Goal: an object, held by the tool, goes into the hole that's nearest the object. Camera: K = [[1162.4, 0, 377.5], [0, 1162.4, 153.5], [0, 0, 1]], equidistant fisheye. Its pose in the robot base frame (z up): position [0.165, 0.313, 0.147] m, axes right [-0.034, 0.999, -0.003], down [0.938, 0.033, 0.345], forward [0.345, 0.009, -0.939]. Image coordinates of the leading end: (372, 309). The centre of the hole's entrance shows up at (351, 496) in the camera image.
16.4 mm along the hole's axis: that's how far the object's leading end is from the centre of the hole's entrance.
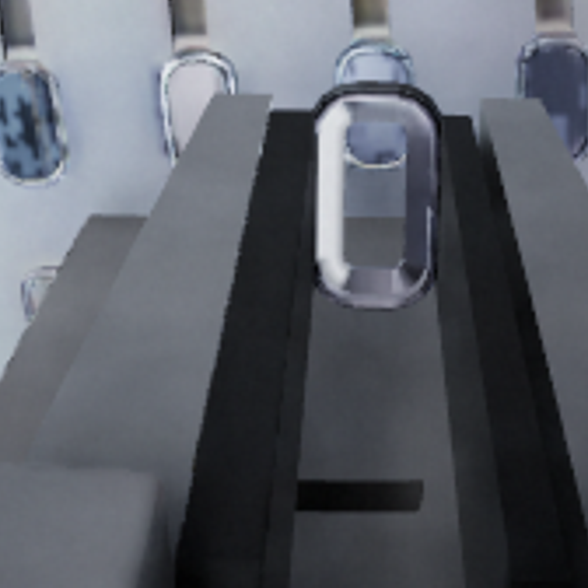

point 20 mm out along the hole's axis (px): (349, 261)
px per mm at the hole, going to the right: 13.1
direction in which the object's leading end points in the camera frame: [-0.02, 0.98, 0.19]
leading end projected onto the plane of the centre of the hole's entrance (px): (372, 496)
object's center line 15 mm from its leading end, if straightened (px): (372, 103)
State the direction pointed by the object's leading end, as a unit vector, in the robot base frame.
[0.99, 0.01, 0.16]
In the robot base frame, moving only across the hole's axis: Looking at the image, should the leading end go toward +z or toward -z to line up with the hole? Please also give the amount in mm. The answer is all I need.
0.0 mm
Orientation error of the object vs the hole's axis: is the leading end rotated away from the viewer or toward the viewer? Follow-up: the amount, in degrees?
toward, 9°
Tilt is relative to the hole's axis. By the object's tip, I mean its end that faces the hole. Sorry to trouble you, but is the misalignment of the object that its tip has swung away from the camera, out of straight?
No
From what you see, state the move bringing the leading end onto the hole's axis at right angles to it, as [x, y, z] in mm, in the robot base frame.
[0.0, -1.6, 0.0]
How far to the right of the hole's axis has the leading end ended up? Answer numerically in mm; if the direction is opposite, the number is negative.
1.6
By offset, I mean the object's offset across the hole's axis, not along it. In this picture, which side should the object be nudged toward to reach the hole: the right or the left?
It should be nudged toward the left.
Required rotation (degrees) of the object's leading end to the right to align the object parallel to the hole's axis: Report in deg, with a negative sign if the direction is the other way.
1
